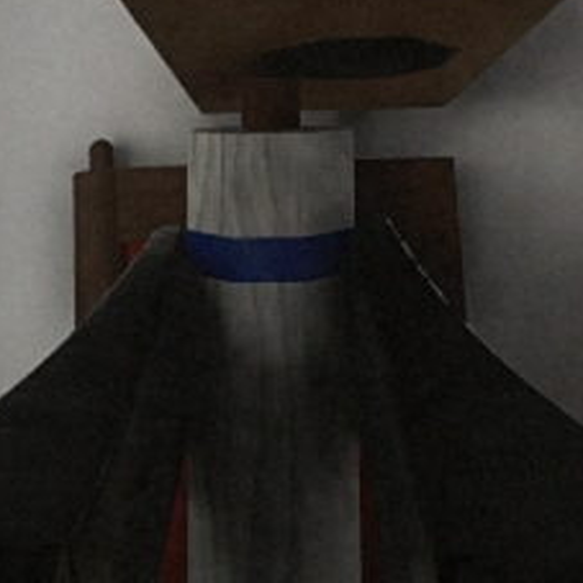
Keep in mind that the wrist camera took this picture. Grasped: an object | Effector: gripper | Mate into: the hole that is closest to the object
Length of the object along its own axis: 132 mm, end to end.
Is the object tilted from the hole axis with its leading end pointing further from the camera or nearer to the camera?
nearer
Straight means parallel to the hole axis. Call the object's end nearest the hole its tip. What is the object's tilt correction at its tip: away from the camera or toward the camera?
The tip needs 10° away from the camera.
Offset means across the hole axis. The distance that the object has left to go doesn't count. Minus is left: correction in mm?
13.4 mm
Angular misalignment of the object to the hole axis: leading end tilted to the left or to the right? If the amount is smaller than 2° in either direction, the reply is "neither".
neither
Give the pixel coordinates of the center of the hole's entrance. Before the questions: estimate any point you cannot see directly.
(359, 60)
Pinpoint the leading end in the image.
(270, 75)
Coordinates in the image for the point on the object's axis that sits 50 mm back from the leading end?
(273, 416)
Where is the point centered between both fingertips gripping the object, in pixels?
(272, 274)
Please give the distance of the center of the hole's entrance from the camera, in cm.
12.1 cm
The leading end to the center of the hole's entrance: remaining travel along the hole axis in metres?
0.0015 m
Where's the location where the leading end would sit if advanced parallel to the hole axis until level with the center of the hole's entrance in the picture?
(270, 66)
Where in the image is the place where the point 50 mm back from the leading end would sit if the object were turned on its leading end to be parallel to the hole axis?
(278, 436)
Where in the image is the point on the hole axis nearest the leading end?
(359, 70)
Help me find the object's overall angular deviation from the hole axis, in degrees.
10°
